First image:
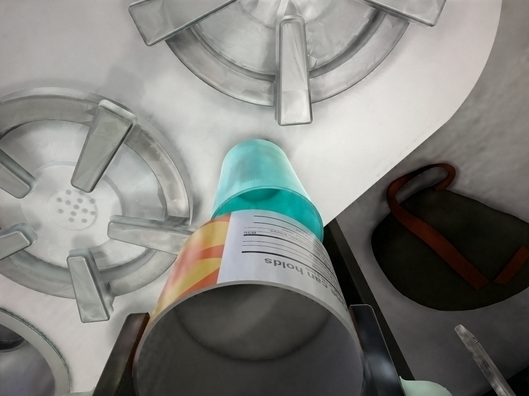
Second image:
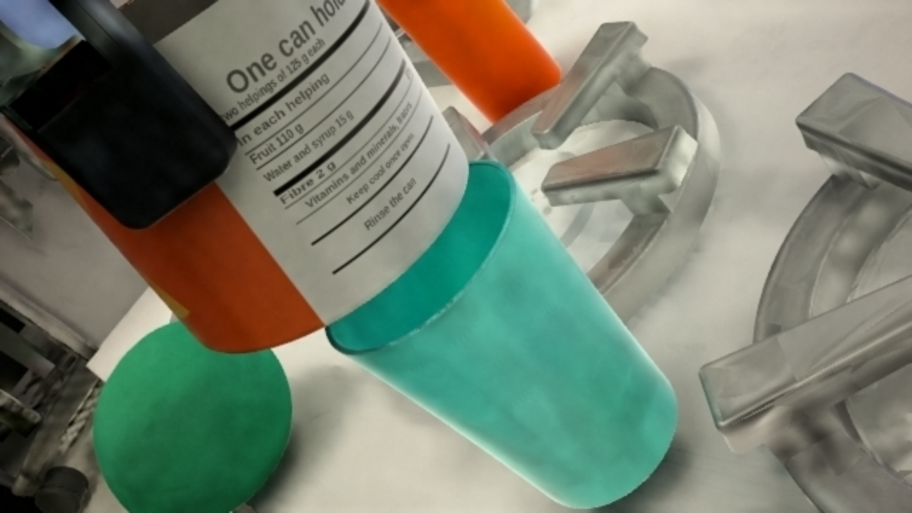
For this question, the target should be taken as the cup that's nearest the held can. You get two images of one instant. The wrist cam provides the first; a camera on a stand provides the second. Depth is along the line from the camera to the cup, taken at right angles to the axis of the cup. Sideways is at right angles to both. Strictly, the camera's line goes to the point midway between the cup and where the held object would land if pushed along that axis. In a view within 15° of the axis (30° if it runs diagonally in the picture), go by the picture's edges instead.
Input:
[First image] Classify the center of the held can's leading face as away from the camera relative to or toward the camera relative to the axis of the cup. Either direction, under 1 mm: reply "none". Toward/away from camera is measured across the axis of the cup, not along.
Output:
away
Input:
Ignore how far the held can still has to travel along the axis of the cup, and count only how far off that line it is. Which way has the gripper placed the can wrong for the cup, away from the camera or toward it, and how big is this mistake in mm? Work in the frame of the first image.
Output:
Away from the camera, 14.2 mm.
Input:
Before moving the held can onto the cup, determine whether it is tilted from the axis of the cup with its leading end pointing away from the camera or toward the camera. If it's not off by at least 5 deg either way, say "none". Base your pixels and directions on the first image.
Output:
away
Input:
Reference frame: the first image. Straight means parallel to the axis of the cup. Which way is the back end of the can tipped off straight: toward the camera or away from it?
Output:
The back end is tipped toward the camera.
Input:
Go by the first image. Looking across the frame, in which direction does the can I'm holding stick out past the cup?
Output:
To the left.
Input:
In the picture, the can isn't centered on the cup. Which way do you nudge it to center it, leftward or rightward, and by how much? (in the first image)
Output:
Rightward, 7.1 mm
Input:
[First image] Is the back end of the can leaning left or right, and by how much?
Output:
Left, 3°
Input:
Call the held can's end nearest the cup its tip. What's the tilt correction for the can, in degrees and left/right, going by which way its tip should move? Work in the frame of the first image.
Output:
3° left
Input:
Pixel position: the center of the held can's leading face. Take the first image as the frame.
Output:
(253, 283)
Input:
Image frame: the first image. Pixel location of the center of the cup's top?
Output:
(265, 239)
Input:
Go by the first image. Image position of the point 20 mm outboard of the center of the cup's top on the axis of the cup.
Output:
(270, 269)
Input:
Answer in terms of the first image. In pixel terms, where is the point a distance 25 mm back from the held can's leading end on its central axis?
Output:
(252, 319)
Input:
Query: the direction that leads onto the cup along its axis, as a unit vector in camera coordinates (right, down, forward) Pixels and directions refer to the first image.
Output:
[-0.08, -0.47, 0.88]
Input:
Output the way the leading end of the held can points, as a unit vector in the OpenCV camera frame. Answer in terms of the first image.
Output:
[-0.01, -0.31, 0.95]
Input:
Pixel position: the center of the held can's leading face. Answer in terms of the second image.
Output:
(329, 240)
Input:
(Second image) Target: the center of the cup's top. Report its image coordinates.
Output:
(414, 251)
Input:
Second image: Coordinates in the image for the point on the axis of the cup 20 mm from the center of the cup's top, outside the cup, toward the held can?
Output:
(345, 185)
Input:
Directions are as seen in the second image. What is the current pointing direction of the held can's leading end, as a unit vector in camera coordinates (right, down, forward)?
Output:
[0.47, 0.74, 0.48]
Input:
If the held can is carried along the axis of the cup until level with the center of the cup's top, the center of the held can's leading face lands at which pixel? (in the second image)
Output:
(361, 269)
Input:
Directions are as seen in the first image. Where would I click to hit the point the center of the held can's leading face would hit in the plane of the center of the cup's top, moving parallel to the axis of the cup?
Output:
(252, 268)
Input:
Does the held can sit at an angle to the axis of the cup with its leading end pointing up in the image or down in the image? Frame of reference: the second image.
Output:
down
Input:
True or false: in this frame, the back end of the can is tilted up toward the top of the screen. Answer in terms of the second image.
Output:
True
